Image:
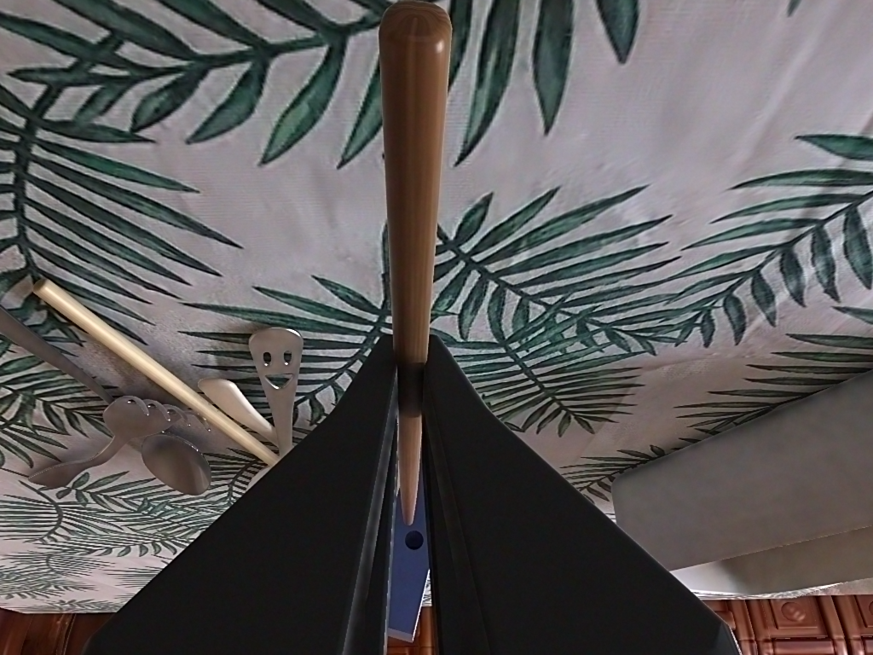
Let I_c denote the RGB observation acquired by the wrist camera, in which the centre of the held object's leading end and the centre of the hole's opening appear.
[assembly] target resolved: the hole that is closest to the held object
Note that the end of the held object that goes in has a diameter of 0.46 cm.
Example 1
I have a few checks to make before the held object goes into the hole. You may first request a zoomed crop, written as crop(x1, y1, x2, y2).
crop(370, 460, 470, 560)
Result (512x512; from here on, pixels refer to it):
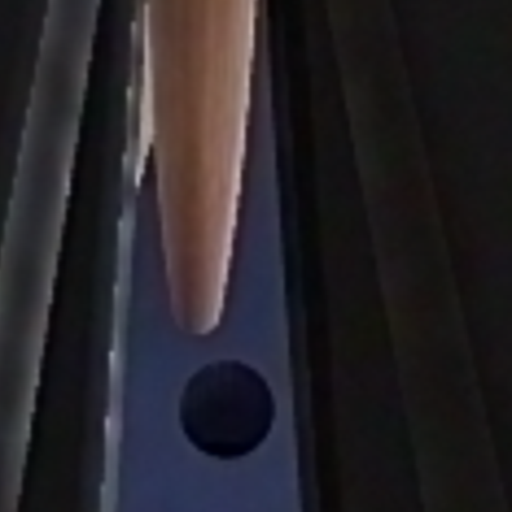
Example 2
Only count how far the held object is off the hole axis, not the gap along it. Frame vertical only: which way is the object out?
Toward the top
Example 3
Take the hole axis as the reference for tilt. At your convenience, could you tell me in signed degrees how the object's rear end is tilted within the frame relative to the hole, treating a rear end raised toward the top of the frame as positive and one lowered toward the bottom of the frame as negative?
-5°
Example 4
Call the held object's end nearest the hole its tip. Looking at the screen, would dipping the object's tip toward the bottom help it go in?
Yes
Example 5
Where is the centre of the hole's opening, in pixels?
x=226, y=409
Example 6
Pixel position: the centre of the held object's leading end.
x=196, y=312
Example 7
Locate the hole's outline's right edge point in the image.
x=274, y=409
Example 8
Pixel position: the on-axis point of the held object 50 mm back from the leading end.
x=198, y=177
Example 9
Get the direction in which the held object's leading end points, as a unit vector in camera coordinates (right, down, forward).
[-0.04, 0.46, 0.89]
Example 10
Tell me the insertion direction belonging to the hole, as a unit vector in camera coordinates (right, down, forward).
[-0.05, 0.53, 0.85]
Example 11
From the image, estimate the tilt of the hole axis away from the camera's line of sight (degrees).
12°
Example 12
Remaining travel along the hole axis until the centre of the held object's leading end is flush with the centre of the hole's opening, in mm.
Hard to tell from nearly end-on: roughly 0 to 17 mm. A look from the side would help.
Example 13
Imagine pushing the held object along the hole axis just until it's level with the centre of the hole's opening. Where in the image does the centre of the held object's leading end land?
x=196, y=328
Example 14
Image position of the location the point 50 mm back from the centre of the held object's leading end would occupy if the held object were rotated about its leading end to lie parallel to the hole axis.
x=203, y=113
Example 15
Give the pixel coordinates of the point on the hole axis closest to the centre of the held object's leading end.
x=227, y=394
